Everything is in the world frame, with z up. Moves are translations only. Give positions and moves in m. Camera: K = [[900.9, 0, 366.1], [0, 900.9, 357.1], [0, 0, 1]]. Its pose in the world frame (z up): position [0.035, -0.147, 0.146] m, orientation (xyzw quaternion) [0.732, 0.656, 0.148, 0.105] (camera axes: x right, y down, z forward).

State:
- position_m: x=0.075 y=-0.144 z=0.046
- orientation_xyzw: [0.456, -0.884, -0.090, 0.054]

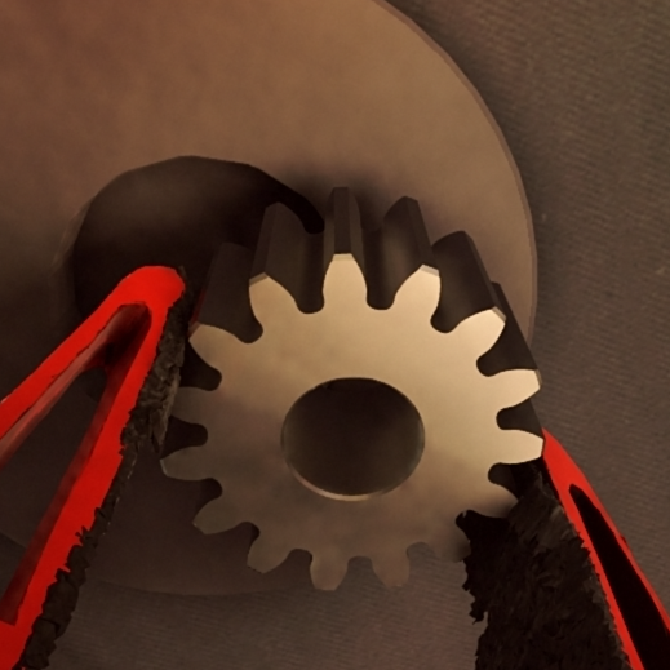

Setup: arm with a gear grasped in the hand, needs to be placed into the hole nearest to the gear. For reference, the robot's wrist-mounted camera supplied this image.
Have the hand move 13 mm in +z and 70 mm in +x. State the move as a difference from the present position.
x=0.070 y=0.000 z=0.013
